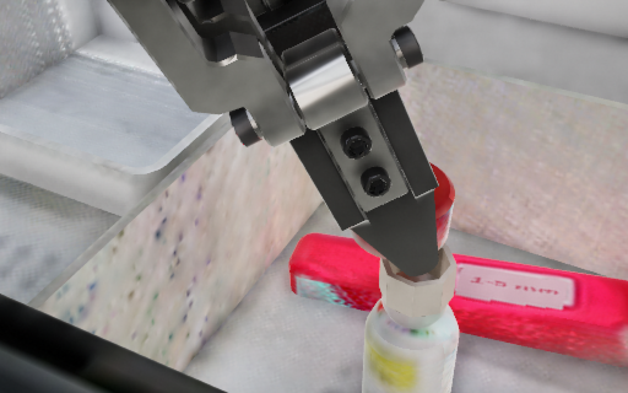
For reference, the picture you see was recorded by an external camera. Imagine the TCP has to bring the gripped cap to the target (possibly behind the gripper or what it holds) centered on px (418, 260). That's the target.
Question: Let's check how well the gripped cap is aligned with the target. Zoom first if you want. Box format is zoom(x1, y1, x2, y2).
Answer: zoom(270, 180, 470, 380)
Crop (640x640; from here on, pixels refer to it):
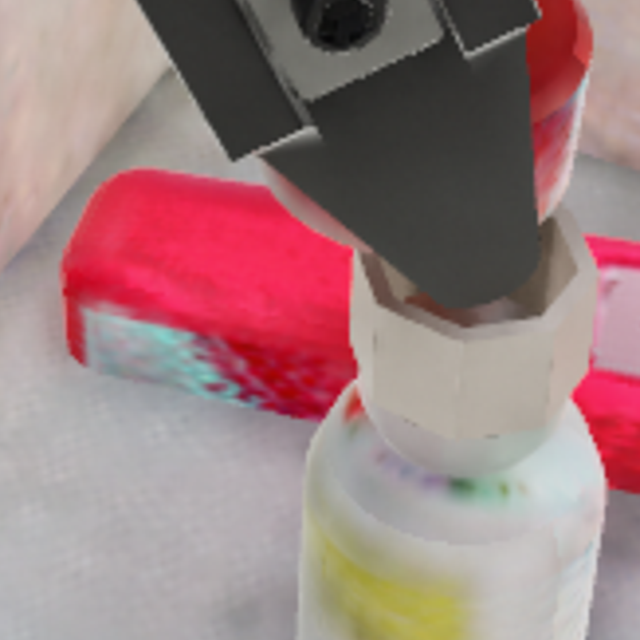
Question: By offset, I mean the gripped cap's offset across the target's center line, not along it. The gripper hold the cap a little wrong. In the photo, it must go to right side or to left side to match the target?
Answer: Right side
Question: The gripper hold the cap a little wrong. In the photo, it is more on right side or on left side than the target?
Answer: Left side
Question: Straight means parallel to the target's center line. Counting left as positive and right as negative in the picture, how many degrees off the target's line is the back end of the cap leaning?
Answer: -1.7°
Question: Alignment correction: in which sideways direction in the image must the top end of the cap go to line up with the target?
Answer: Left
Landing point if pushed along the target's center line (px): (407, 224)
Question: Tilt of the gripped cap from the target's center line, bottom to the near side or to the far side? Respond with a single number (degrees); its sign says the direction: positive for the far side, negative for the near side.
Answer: 4.0
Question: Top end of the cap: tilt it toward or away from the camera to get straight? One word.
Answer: away
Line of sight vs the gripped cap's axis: 45.6°
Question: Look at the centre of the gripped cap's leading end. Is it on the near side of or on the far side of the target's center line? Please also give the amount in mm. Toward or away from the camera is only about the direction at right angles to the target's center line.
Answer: 2.9 mm to the far side
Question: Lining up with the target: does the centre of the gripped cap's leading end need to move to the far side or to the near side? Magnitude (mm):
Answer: 2.9 mm to the near side
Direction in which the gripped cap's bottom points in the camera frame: [0.00, 0.74, 0.68]
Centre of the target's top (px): (474, 257)
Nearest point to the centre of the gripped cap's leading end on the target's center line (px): (481, 182)
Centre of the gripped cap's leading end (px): (412, 149)
